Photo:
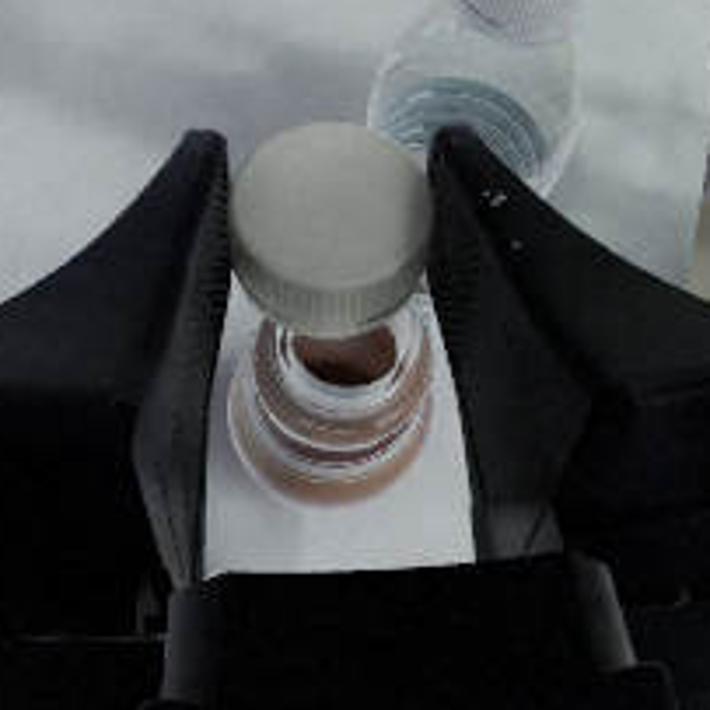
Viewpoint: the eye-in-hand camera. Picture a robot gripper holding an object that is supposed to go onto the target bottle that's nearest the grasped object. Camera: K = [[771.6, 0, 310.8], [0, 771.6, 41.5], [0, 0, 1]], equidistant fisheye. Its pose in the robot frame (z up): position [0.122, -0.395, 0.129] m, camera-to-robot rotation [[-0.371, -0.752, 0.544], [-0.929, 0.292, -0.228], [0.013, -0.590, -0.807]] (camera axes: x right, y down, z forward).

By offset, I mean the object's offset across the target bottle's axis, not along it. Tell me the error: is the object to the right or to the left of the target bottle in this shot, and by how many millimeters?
To the left, 5.3 millimeters

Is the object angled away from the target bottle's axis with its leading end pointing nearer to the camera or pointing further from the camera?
Nearer

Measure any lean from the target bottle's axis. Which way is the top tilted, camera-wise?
Away from the camera.

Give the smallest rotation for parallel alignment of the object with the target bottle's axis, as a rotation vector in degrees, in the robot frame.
[-3, -9, 0]

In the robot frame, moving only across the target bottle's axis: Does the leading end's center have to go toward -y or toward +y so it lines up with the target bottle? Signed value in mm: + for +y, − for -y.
0.3

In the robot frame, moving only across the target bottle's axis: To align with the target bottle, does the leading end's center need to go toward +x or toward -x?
-x

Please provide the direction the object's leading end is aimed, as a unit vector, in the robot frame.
[-0.16, 0.06, -0.98]

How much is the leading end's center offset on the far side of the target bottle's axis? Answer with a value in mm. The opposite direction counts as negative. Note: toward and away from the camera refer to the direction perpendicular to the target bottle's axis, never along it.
9.6

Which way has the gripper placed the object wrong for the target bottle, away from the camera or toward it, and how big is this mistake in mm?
Away from the camera, 9.6 mm.
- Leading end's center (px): (328, 251)
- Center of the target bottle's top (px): (349, 327)
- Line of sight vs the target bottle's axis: 15.3 degrees
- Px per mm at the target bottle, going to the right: 5.8
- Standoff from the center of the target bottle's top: 10.8 mm
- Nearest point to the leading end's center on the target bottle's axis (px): (353, 310)
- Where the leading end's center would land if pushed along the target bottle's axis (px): (326, 272)
